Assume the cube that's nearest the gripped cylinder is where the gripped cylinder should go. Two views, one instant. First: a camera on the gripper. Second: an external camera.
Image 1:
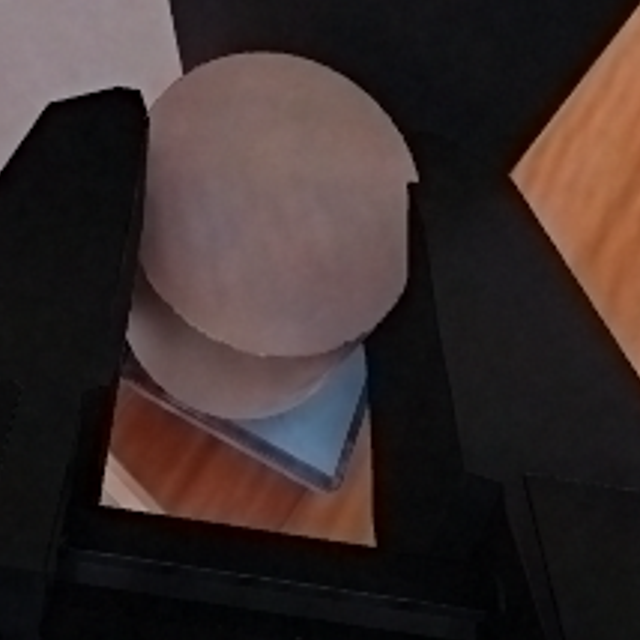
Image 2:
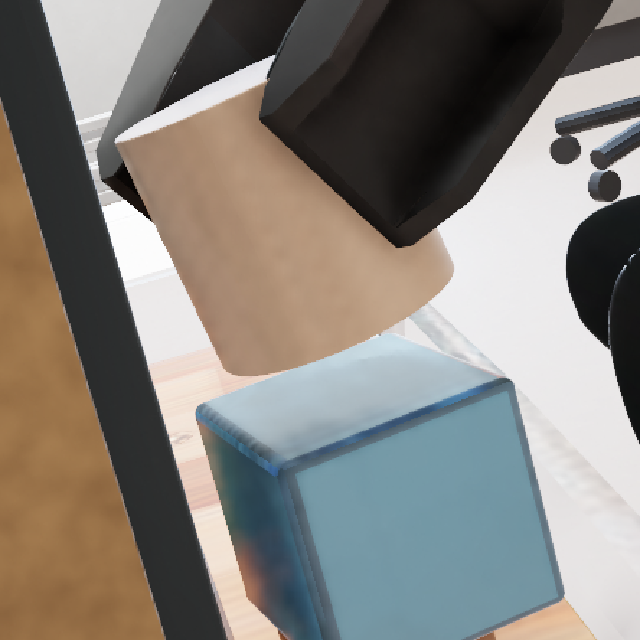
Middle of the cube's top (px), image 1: [269, 306]
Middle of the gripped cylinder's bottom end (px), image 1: [237, 278]
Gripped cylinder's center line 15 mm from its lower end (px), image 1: [254, 238]
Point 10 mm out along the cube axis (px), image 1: [270, 293]
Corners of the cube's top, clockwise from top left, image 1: [212, 148], [421, 245], [339, 498], [109, 371]
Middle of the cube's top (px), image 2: [342, 390]
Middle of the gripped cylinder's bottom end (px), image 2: [337, 316]
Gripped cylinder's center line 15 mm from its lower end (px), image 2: [283, 201]
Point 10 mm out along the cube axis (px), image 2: [321, 313]
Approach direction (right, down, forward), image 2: [0.27, 0.95, 0.17]
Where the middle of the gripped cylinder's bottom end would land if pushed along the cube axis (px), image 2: [359, 397]
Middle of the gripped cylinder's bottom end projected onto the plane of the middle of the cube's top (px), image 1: [239, 293]
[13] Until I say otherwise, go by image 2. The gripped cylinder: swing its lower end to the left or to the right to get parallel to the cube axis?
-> Left
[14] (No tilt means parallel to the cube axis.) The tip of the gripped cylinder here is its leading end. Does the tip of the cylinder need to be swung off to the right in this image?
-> No.
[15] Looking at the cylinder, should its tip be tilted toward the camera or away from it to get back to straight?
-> away
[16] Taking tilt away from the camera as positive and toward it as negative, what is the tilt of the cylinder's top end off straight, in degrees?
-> +2°
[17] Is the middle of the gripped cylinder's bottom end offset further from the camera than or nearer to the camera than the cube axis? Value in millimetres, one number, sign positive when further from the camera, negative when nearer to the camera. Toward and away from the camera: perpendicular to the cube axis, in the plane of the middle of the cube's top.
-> -4
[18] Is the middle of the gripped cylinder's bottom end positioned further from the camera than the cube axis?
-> No
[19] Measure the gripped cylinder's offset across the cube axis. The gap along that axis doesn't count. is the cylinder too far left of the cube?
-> no
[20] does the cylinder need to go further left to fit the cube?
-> yes
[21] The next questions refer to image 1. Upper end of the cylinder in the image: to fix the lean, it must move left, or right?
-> left
